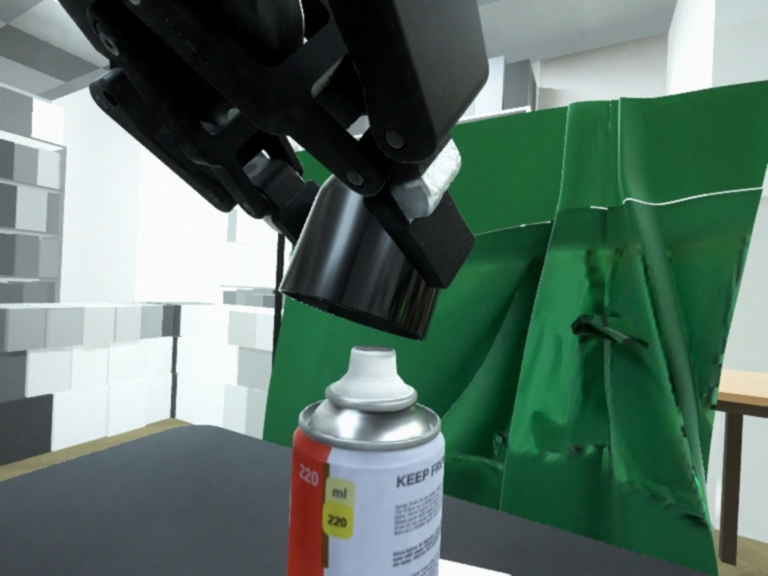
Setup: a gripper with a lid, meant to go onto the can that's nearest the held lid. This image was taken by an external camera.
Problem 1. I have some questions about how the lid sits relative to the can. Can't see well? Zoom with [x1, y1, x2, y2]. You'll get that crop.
[240, 190, 460, 410]
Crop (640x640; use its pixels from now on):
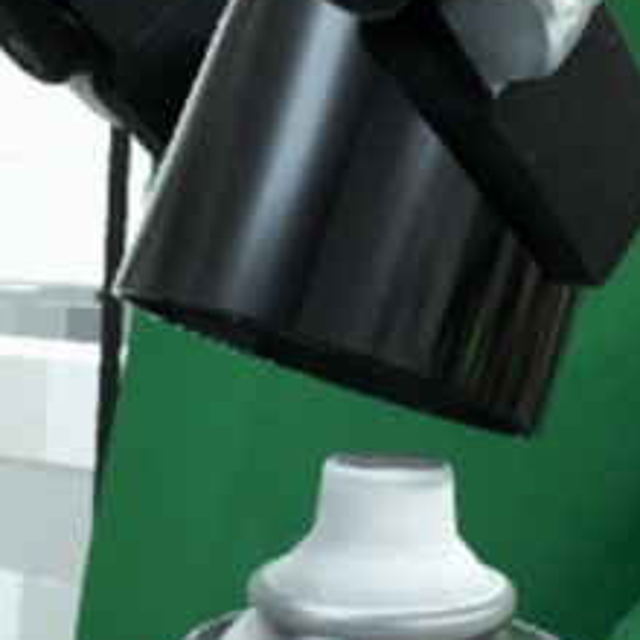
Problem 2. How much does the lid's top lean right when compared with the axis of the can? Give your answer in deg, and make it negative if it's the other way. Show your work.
Bottom at [327, 369]
30 mm back along its center line: [407, 139]
If it were straight, that would be at [339, 118]
The difference has a component of 69.3 px right
At about 8.23 px/mm, that's 69.3 / 8.23 = 8.4 mm
Its top leans asin(8.4 / 30) = 16° that way, so its bottom points left
Answer: 16
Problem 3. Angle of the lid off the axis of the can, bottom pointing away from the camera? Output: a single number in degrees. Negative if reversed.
-9
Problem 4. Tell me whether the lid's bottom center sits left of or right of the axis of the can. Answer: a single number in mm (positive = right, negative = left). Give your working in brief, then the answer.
Bottom at [327, 369], can at [388, 459]
Gap along the axis ≈ 10.9 mm
Pushed straight on, it lands at [323, 460]
Its miss has a component of 65.1 px left
Scale that way ≈ 8.3 px/mm
Offset = 65.1 / 8.3 = 7.8 mm
Answer: -7.8
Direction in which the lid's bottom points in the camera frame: [-0.32, 0.93, -0.17]
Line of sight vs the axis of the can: 81 deg
